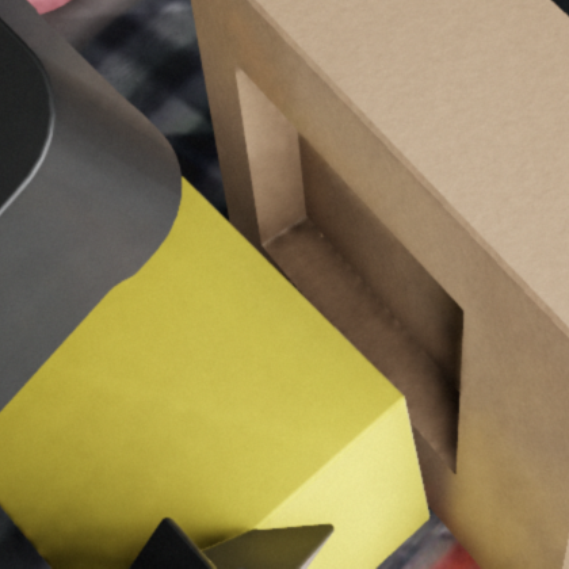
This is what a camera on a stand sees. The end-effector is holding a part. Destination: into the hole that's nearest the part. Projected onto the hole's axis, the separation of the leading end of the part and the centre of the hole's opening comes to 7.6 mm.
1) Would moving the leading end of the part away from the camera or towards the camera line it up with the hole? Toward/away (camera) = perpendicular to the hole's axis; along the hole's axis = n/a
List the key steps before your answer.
Leading end at (311, 352), hole at (349, 277)
Gap along the axis ≈ 7.6 mm
Pushed straight in, it lands at (345, 329)
Its miss has a component of 33.0 px away from the camera
Scale that way ≈ 1.53 px/mm
Offset = 33.0 / 1.53 = 21.6 mm
So: towards
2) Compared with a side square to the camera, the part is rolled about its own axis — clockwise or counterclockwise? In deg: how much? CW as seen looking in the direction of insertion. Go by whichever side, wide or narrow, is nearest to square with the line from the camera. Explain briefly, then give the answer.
Across its leading end, its midline runs from (210, 250) to (420, 462)
Square to the camera, that would run from (207, 230) to (416, 475)
So it's rolled about 23° counterclockwise
So: counterclockwise, 23°
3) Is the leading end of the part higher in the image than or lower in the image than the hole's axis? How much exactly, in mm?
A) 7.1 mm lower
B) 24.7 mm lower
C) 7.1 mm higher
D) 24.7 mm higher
A
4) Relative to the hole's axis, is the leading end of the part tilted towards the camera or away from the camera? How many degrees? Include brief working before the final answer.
If it were straight, the part would be seen about 76° from end-on
It's seen about 80° from end-on
Its tail end leans 80 - 76 = 4° away from the camera, so its leading end points towards the camera
So: towards, 4°
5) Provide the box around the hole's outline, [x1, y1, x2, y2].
[233, 61, 463, 475]
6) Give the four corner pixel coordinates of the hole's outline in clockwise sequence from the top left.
(233, 61), (463, 310), (456, 475), (262, 250)
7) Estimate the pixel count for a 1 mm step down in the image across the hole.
5.9
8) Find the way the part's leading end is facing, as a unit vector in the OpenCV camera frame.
[0.74, -0.62, 0.27]
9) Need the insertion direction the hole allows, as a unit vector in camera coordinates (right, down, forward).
[0.79, -0.52, 0.32]
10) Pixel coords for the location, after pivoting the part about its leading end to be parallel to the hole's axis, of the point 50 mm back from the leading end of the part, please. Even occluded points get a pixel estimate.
(77, 513)
